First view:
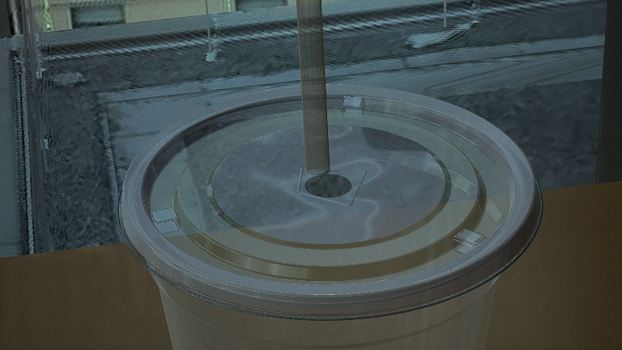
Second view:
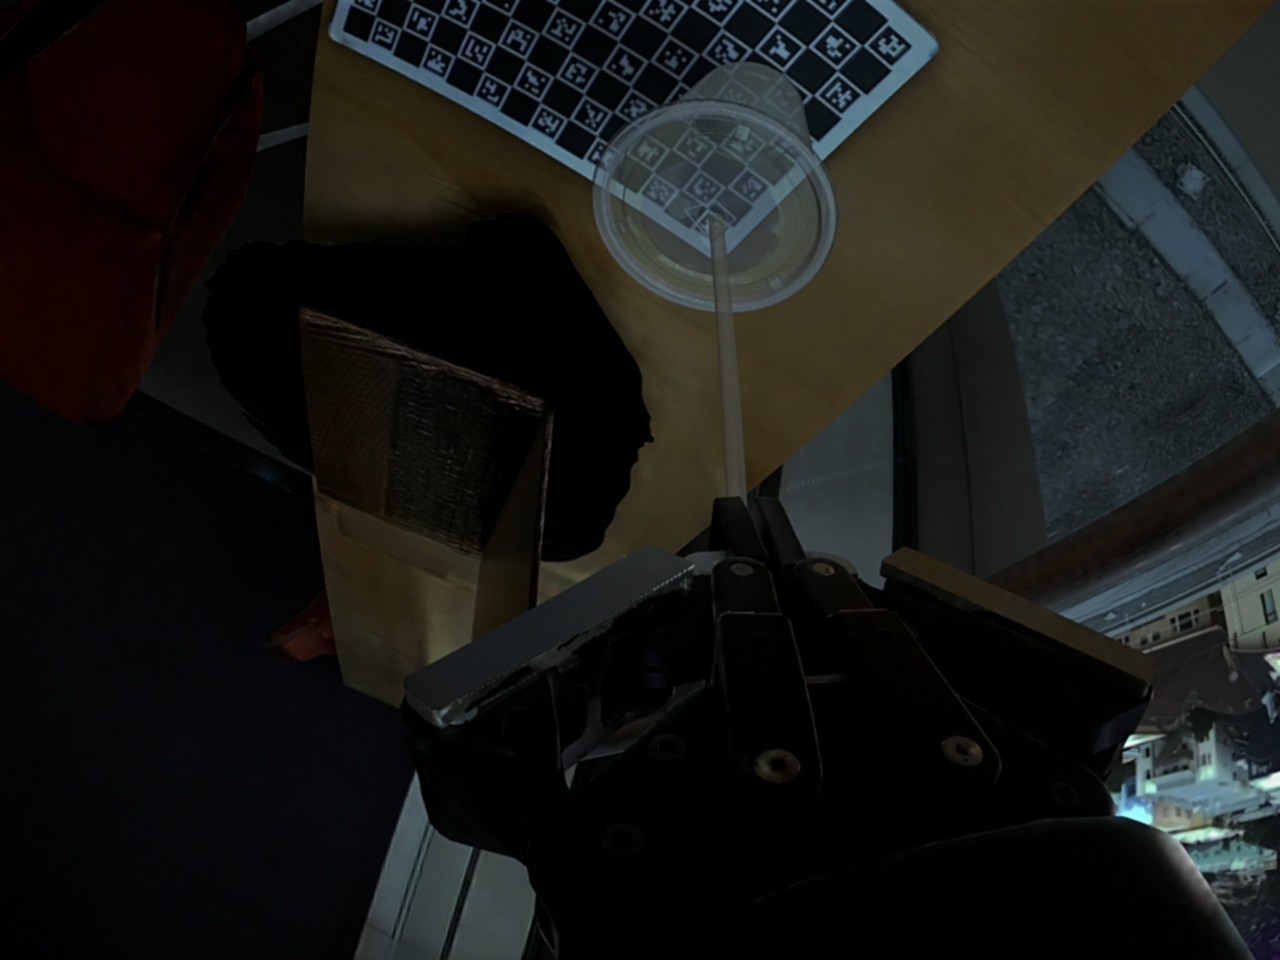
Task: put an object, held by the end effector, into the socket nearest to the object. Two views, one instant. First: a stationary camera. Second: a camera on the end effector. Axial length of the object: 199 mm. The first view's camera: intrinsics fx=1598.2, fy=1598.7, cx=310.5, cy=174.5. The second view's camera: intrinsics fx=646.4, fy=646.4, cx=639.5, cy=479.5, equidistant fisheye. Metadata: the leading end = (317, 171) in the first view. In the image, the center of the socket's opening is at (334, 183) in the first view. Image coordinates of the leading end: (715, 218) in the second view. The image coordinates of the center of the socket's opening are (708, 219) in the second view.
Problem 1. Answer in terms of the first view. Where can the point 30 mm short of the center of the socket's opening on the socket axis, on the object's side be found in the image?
(330, 71)

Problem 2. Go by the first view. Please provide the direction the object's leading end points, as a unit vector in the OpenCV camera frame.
[0.05, 0.96, 0.28]

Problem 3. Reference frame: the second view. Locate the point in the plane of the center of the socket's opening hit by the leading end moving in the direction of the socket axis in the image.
(716, 215)

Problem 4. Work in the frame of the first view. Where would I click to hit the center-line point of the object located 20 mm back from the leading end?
(313, 89)

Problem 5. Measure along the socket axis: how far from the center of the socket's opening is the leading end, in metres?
0.0028 m

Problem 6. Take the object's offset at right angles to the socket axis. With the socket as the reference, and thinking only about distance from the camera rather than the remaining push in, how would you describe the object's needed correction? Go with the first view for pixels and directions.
Closer to the camera

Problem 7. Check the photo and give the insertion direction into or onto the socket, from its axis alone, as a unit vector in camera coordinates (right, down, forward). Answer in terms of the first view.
[0.04, 0.86, 0.50]

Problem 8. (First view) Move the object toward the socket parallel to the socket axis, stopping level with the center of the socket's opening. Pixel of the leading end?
(318, 181)

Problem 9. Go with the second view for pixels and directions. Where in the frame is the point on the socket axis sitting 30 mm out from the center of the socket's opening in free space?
(695, 260)

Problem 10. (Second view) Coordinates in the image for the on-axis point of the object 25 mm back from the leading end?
(719, 260)

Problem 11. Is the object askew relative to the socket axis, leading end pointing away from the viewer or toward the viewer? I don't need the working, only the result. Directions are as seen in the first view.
toward

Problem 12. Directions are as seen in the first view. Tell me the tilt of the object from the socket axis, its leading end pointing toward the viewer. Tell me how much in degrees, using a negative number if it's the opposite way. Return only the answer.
+14
